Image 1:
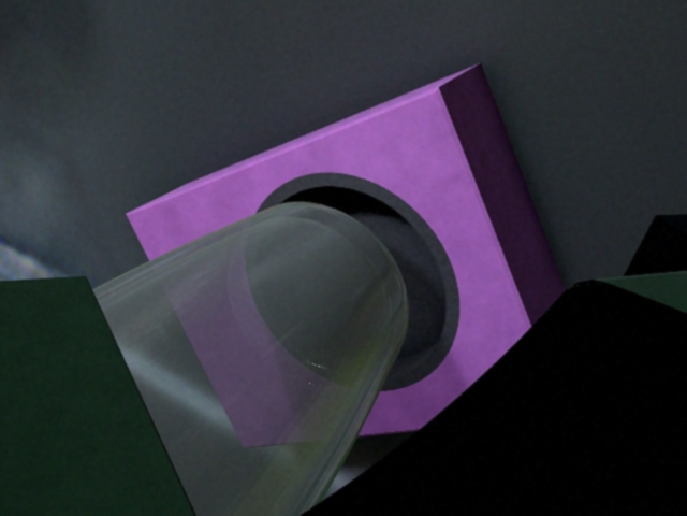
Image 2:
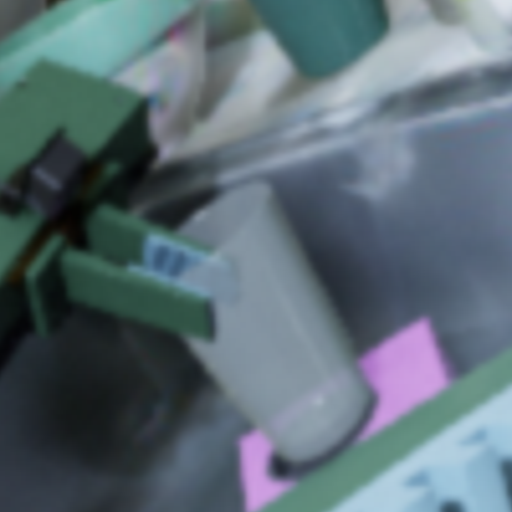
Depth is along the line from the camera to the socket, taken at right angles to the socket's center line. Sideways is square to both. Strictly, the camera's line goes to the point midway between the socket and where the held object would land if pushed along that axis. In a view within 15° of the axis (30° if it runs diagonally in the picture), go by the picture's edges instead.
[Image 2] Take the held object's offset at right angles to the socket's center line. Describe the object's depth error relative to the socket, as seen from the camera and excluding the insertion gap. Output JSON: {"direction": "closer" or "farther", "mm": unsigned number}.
{"direction": "closer", "mm": 2.8}

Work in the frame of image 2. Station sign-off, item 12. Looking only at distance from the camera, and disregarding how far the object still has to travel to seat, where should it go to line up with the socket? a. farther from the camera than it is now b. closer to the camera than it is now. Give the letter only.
a

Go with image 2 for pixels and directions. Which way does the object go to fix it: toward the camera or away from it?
Away from the camera, 2.8 mm.

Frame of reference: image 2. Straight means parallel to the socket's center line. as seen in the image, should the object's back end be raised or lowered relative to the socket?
it should be raised.

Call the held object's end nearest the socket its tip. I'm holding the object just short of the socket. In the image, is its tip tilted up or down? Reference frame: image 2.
Up

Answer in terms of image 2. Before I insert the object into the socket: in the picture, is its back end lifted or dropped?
Dropped

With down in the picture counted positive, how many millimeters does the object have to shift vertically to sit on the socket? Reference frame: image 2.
5.0 mm
